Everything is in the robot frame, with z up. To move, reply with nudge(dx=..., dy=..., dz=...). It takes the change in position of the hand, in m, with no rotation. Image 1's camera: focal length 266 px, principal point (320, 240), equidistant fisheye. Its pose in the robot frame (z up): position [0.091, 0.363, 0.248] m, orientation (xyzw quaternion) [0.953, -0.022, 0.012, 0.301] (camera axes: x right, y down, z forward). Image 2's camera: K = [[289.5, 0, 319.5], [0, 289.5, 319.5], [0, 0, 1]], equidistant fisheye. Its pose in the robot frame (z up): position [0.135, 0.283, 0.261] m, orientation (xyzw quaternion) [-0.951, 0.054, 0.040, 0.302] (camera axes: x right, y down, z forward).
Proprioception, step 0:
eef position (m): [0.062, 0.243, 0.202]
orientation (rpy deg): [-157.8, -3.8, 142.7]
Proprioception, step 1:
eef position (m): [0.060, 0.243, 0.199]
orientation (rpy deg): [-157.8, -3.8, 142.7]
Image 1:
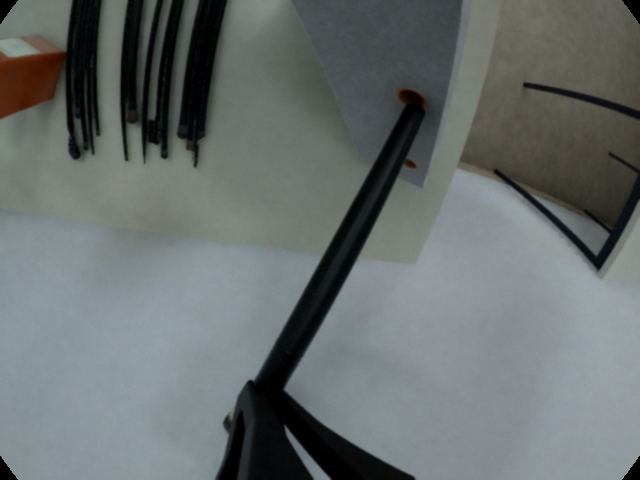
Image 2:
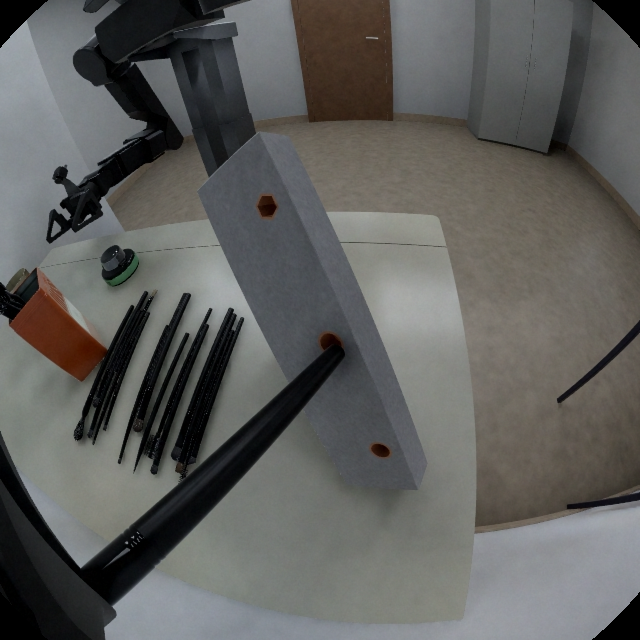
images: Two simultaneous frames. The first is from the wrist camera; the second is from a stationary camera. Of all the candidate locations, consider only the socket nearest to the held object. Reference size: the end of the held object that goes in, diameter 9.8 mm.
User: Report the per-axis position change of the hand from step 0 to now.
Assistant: [-0.002, 0.000, -0.003]
